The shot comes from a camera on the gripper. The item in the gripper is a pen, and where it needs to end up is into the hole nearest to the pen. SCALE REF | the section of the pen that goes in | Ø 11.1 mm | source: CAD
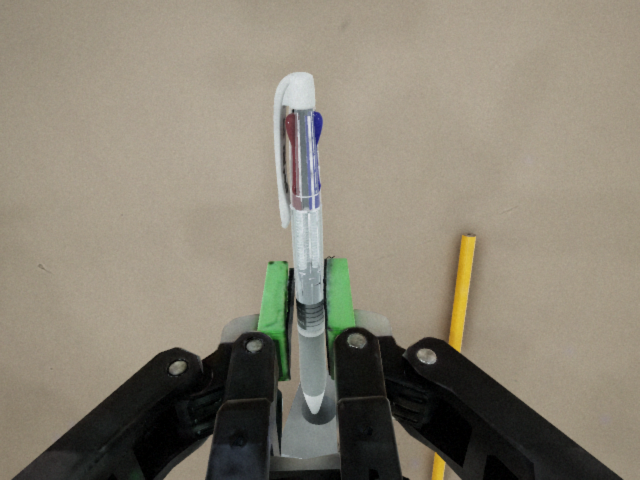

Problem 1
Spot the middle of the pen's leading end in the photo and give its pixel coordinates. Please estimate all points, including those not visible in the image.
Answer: [314, 411]

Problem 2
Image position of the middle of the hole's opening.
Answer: [318, 409]

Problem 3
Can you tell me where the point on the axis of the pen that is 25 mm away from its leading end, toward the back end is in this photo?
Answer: [313, 372]

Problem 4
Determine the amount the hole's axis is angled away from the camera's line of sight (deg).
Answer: 37

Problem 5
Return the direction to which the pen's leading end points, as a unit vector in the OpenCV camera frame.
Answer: [0.02, 0.85, 0.52]

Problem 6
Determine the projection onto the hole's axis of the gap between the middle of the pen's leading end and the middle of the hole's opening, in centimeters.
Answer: 0.10

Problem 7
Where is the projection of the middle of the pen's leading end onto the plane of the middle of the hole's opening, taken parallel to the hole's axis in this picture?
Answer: [314, 412]

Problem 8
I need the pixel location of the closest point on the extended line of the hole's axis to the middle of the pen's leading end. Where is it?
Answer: [318, 407]

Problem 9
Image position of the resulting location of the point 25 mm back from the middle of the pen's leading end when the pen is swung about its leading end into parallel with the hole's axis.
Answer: [314, 372]

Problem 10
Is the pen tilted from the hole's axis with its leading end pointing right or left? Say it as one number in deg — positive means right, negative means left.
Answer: 1

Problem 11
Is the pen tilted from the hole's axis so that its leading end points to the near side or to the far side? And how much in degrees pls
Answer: 0°
